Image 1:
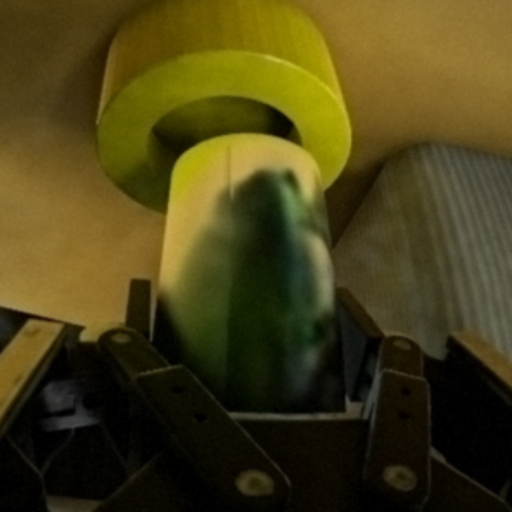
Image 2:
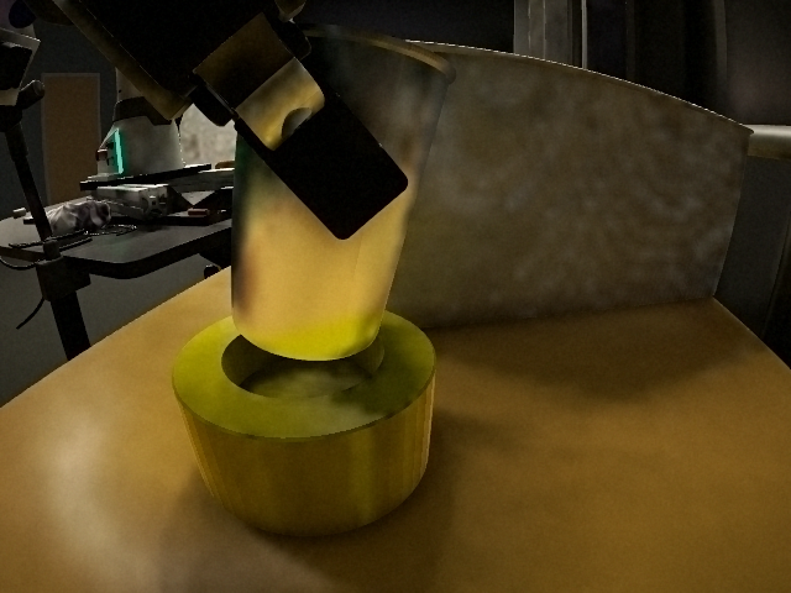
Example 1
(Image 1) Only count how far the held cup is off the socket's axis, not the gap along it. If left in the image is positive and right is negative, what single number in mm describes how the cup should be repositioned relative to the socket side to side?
+7.3 mm
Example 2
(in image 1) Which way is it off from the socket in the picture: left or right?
Right
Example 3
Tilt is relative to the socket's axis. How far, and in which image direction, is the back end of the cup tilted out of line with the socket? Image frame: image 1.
2° to the left
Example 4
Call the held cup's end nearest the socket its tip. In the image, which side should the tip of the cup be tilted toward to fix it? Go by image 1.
Left
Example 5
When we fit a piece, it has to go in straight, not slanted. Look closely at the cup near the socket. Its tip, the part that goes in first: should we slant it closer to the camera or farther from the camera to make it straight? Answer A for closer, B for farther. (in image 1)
B
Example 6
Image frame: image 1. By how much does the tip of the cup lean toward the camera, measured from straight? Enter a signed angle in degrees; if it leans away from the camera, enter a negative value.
10°
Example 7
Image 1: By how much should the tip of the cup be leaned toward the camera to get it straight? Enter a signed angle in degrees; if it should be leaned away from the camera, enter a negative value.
-10°
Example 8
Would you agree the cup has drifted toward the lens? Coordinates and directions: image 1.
No
